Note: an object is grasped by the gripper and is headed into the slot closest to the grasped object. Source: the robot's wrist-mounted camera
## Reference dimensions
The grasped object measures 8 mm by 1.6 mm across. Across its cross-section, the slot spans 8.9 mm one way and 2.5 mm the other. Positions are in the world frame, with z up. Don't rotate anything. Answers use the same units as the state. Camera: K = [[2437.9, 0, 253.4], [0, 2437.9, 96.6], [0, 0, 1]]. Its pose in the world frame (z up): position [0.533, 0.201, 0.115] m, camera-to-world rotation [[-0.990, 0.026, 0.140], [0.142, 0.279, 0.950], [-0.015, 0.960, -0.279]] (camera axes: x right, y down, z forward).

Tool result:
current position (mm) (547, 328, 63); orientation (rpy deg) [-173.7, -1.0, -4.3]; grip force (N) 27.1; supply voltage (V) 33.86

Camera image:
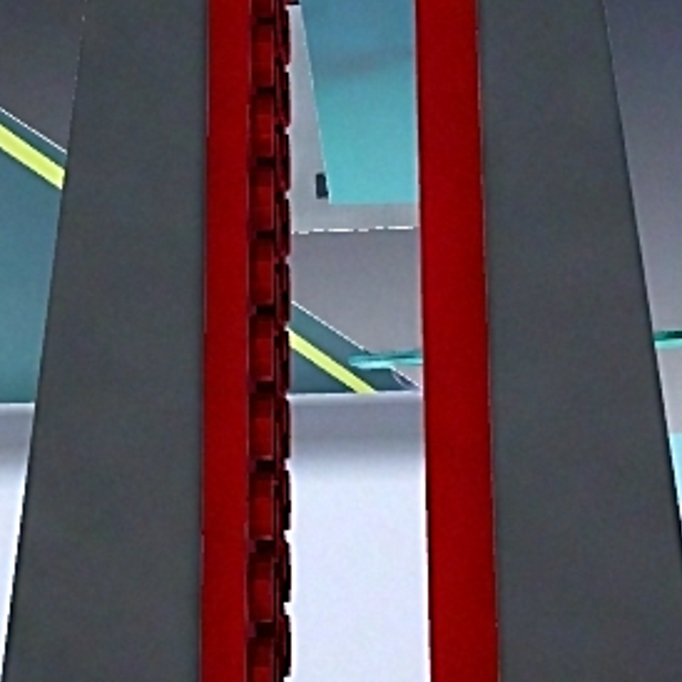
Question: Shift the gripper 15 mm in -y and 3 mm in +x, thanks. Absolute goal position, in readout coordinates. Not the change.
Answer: (550, 313, 63)
